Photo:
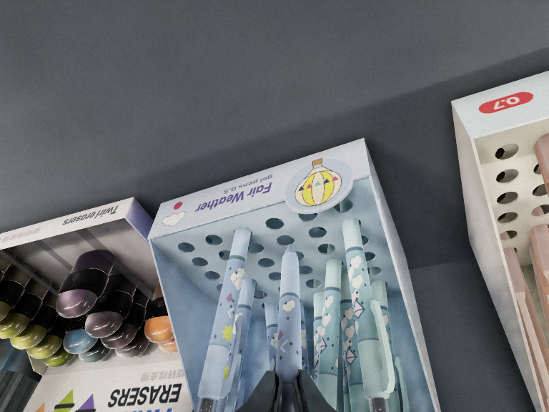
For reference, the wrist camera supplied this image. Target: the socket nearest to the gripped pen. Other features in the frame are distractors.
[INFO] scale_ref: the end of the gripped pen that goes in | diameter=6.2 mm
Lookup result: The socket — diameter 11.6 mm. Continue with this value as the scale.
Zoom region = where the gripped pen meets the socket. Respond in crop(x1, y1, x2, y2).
crop(240, 210, 340, 310)
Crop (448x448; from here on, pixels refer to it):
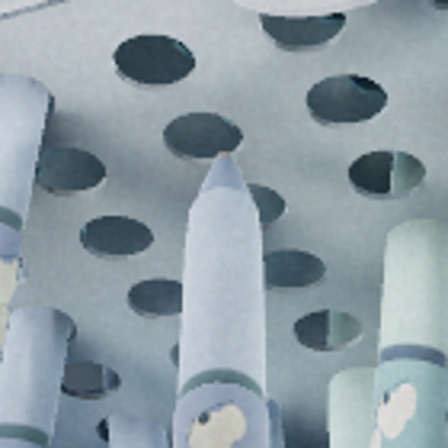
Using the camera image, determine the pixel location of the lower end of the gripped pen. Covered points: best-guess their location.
(225, 158)
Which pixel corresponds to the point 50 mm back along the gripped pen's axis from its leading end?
(221, 403)
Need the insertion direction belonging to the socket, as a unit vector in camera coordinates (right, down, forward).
[0.05, -0.69, 0.72]
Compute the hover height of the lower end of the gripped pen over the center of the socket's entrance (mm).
6 mm
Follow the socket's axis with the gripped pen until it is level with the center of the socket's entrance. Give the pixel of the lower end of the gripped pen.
(225, 126)
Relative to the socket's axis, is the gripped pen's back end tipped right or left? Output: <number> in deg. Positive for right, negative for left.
0.0
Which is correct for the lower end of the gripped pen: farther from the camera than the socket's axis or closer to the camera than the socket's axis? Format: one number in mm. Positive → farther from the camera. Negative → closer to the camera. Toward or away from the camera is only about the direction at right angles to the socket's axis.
-3
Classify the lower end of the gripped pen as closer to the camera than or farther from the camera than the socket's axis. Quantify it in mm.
Closer, 3 mm
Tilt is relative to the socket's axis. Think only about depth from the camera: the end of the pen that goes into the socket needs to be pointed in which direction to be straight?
Toward the camera
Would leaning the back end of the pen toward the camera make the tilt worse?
Yes
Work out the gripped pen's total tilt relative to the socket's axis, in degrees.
15.5°
